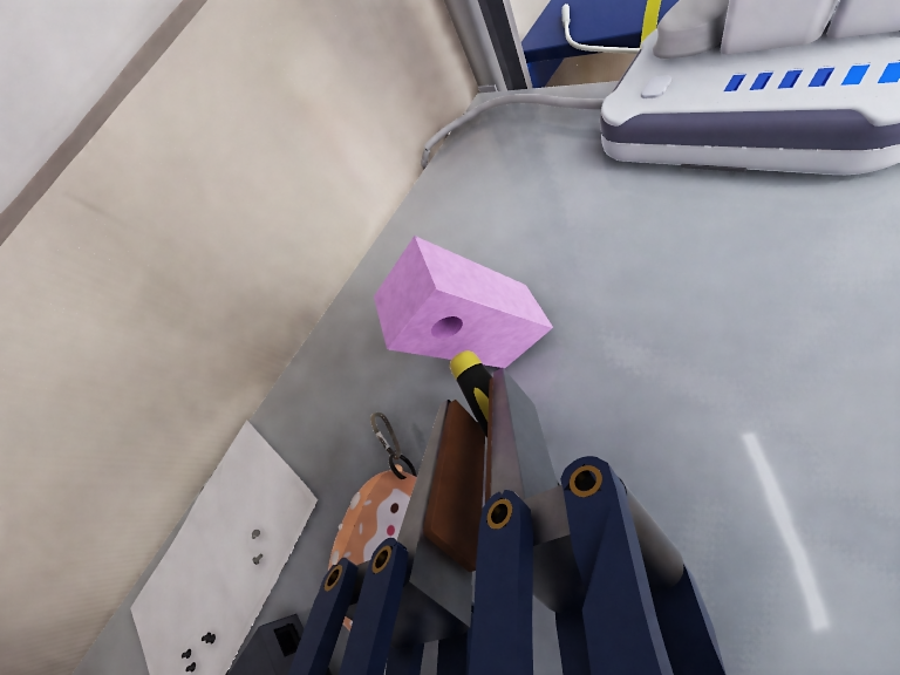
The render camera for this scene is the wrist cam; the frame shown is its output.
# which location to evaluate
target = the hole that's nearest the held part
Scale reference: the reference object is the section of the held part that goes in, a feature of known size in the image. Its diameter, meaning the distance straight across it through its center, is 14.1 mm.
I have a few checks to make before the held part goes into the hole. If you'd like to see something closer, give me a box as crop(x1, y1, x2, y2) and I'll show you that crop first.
crop(390, 280, 510, 400)
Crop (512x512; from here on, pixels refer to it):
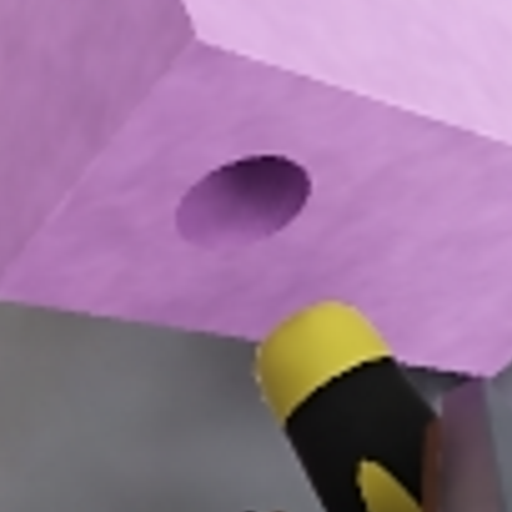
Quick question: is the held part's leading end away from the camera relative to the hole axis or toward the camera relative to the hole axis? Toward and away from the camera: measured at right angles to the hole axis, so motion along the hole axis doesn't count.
Away
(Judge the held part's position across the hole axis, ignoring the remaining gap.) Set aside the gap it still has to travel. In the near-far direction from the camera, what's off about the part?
It's too far from the camera.
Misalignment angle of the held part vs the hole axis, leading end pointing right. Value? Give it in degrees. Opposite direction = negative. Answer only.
-9.9
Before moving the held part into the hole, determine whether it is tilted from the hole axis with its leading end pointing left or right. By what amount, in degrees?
9.9° left
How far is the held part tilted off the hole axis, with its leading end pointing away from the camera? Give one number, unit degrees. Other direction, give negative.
-9.9
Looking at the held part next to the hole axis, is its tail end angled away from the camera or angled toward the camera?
Away
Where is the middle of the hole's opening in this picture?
[243, 204]
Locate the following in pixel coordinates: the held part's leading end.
[294, 324]
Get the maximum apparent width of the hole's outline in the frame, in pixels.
142
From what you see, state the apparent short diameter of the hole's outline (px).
83
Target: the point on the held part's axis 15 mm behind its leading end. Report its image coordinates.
[370, 442]
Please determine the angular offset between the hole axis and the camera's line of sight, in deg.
54.2
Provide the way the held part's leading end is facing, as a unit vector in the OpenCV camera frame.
[-0.49, -0.77, 0.40]
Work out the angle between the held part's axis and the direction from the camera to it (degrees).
69.8
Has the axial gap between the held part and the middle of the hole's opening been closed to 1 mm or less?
No
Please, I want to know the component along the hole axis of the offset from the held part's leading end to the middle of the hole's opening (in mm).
14
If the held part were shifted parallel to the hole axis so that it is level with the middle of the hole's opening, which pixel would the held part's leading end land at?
[252, 221]
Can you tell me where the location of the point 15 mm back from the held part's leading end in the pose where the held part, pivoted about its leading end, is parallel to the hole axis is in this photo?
[343, 445]
